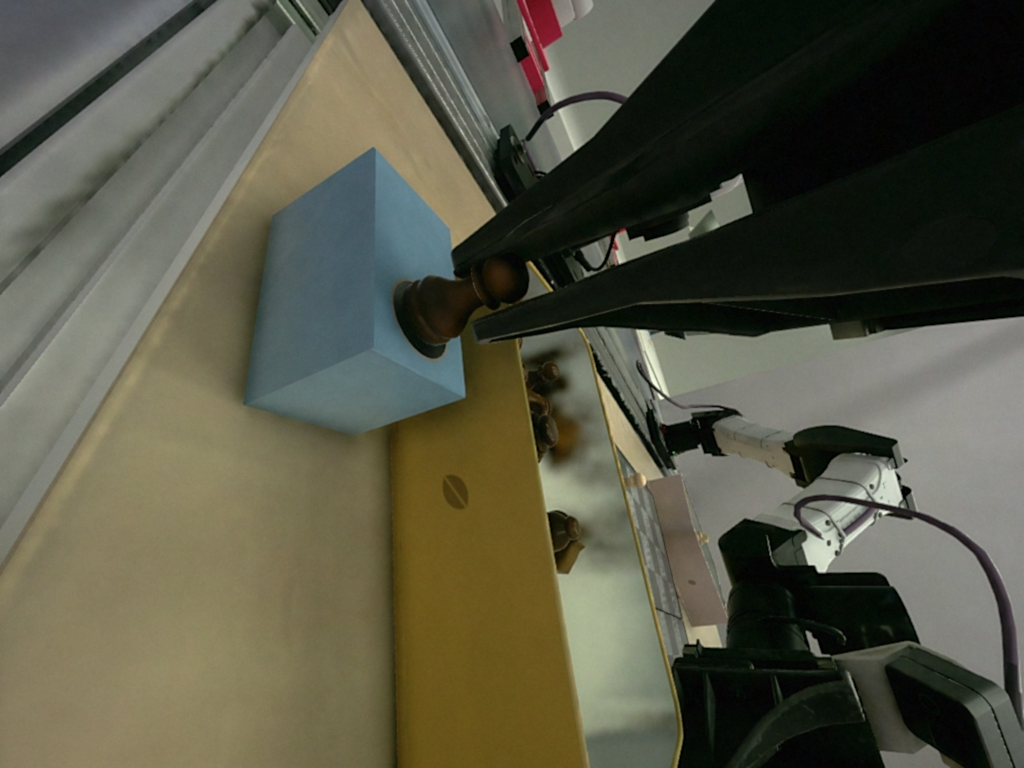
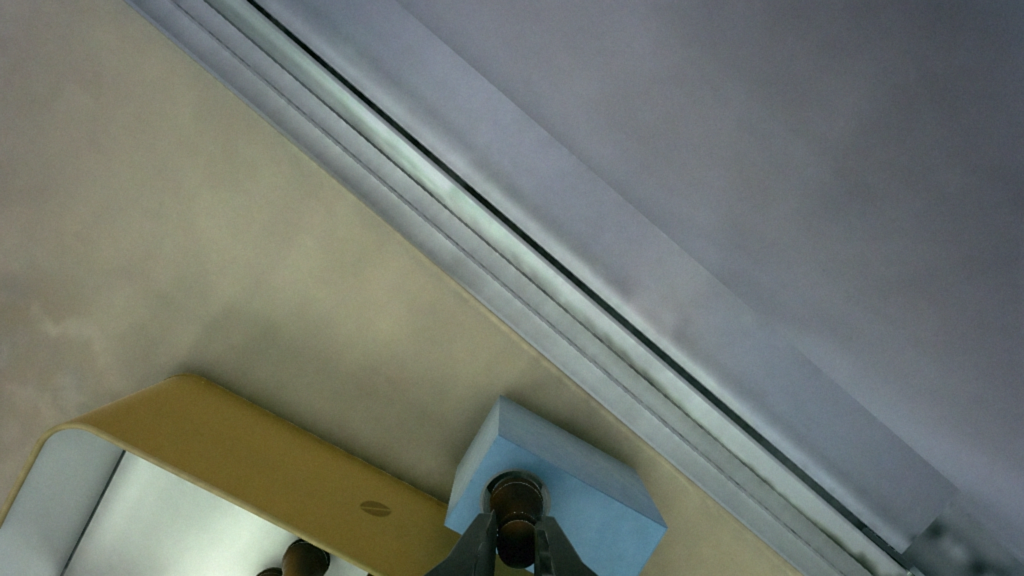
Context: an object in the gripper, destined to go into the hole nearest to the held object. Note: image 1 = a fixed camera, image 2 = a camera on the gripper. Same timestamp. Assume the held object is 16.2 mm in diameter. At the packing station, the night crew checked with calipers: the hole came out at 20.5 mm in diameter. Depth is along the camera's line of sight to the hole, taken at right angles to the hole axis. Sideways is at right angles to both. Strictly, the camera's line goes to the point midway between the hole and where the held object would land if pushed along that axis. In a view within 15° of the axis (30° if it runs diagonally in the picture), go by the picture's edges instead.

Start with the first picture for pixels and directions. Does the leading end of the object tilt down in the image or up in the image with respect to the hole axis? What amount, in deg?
1° down
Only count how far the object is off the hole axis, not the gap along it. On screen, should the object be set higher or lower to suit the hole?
lower
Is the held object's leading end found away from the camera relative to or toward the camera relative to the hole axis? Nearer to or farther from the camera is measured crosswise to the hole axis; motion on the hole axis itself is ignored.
toward
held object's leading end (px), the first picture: (421, 316)
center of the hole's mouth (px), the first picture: (422, 319)
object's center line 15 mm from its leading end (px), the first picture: (473, 292)
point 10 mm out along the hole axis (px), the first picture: (455, 305)
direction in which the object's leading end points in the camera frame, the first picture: [-0.88, 0.31, 0.37]
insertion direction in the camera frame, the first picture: [-0.88, 0.30, 0.37]
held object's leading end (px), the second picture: (516, 498)
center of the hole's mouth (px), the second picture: (515, 502)
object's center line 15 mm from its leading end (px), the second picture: (517, 525)
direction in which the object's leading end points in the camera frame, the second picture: [-0.02, -0.09, 1.00]
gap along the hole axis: 2 mm
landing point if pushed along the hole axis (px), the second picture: (516, 495)
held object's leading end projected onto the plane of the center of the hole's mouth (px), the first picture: (416, 319)
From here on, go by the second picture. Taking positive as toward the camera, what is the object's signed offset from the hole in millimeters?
+2 mm
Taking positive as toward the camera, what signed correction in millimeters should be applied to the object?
-2 mm
